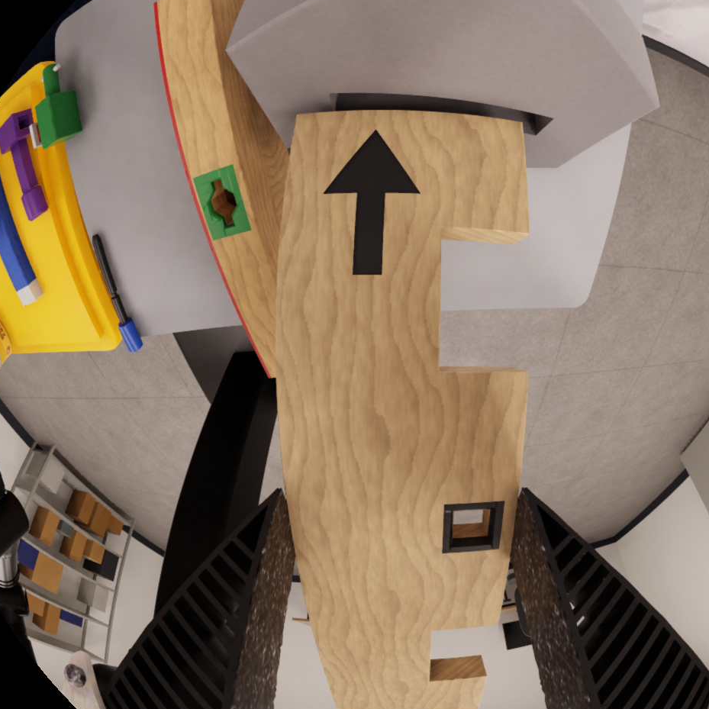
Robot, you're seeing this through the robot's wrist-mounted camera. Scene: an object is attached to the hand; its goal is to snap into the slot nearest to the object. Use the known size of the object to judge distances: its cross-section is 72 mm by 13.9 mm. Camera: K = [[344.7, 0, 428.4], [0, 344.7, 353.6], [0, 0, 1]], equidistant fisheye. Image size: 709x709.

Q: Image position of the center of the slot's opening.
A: (443,109)
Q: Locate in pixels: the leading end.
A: (409,121)
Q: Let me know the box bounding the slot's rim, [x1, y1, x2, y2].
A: [328, 93, 554, 135]
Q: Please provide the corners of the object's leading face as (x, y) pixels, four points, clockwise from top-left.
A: (296,113), (522,121), (510,141), (306,135)
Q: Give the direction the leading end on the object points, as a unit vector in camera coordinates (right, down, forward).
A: [0.02, -1.00, -0.07]
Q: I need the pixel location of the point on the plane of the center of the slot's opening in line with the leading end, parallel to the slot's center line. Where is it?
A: (410,107)
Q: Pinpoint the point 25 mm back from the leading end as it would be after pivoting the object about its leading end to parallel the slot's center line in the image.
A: (406,189)
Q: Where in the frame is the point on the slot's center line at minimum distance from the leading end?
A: (442,123)
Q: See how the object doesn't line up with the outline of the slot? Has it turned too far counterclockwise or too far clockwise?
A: counterclockwise
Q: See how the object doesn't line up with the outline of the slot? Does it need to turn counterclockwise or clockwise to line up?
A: clockwise
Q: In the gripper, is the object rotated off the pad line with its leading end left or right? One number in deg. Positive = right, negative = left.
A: 0
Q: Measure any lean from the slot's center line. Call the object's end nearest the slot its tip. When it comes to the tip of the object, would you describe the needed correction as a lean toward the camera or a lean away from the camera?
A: Toward
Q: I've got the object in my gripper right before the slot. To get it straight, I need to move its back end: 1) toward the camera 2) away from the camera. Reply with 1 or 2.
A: 2
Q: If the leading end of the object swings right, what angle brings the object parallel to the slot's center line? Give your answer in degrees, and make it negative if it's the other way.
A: 1
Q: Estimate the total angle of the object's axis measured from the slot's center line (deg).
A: 6
